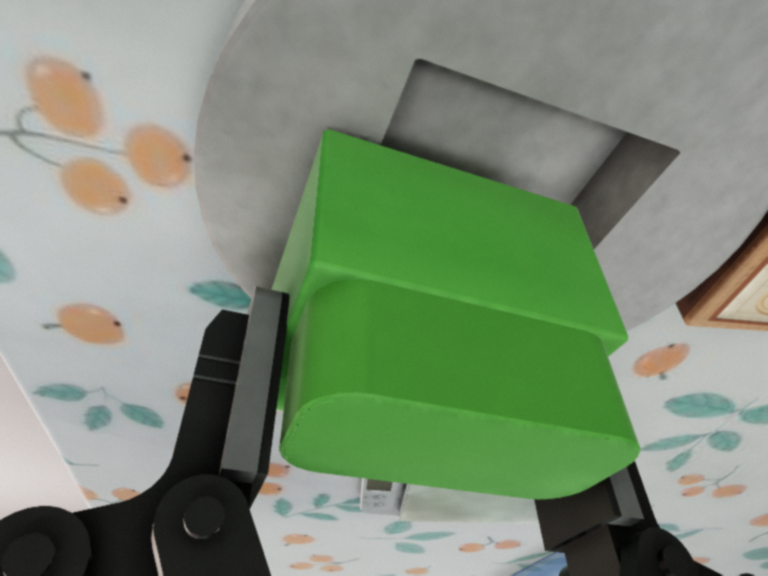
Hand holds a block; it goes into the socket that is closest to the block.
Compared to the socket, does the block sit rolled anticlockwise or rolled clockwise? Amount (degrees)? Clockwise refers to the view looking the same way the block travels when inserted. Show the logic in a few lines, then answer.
Across its leading end, its midline runs from (289, 233) to (510, 288)
Matched to the socket, that would run from (288, 235) to (511, 287)
So it's rolled about 1° clockwise
=> clockwise, 1°

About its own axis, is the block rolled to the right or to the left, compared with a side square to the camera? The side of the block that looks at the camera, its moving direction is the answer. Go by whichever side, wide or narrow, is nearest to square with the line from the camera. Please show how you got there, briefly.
Across its leading end, its midline runs from (289, 233) to (510, 288)
Square to the camera, that would run from (288, 271) to (526, 254)
So it's rolled about 25° to the right
=> right

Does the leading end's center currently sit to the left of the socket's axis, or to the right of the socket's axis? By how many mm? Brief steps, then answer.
Leading end at (406, 263), socket at (485, 220)
Gap along the axis ≈ 4.0 mm
Pushed straight in, it lands at (405, 252)
Its miss has a component of 83.4 px to the left
Scale that way ≈ 3.9 px/mm
Offset = 83.4 / 3.9 = 21.4 mm
=> left, 21.4 mm

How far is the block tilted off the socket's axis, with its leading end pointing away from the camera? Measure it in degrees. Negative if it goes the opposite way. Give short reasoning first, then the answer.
If it were straight, the block would be seen about 45° from end-on
It's seen about 46° from end-on
Its back end leans 46 - 45 = 1° further from the camera, so its leading end points nearer to the camera
=> -1

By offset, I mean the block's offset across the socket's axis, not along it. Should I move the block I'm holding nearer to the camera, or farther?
I should move it nearer.

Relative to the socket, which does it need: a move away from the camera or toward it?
toward
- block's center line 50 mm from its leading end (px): (418, 444)
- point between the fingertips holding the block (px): (417, 352)
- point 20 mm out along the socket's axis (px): (498, 278)
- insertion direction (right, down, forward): [-0.02, -0.74, 0.67]
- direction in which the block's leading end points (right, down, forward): [-0.02, -0.75, 0.66]
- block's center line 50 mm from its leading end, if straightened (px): (417, 442)
